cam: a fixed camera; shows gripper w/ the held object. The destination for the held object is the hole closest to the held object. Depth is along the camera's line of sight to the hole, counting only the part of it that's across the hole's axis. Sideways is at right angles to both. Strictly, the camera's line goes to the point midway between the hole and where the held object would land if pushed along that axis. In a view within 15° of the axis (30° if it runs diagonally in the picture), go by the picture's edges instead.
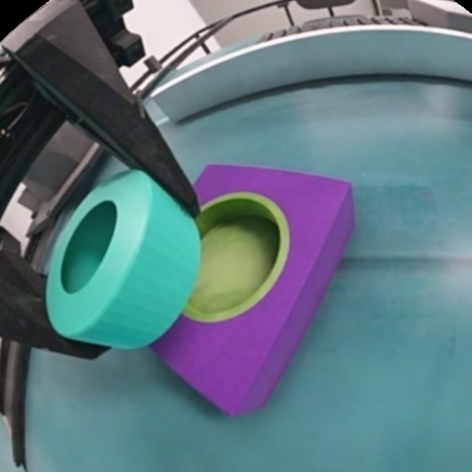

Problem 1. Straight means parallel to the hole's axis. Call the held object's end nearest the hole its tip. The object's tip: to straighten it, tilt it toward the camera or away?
Toward, by 4°.

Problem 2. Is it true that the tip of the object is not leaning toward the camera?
Yes

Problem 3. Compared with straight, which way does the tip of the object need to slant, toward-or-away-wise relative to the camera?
Toward the camera

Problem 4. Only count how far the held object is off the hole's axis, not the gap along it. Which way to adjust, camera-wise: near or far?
Near.

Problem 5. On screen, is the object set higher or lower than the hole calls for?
lower
